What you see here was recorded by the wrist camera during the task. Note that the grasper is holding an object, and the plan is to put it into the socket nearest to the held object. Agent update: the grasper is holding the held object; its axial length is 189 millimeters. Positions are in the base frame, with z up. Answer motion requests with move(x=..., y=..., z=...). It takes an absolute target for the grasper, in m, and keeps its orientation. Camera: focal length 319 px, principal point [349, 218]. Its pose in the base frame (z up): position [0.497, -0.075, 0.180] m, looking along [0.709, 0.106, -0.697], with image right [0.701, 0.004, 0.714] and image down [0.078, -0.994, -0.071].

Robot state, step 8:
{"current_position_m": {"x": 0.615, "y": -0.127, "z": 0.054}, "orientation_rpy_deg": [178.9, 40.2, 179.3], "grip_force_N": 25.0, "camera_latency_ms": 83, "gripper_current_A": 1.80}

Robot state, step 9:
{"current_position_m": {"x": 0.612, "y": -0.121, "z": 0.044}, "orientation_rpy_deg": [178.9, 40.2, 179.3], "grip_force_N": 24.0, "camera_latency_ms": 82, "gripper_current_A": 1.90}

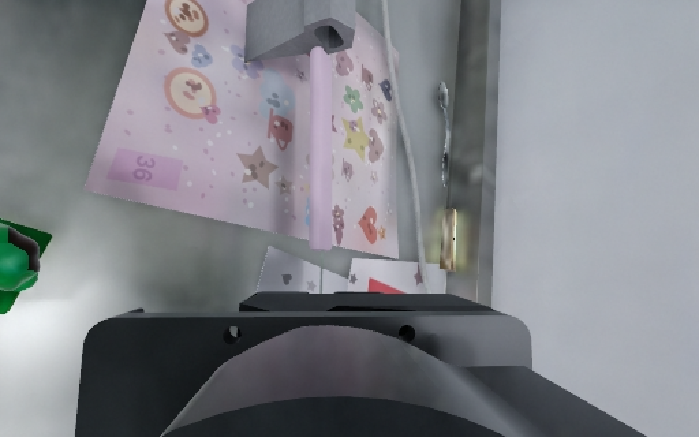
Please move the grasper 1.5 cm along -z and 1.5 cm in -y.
move(x=0.612, y=-0.136, z=0.029)
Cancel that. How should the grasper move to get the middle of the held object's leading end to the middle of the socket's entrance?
move(x=0.614, y=-0.113, z=0.049)
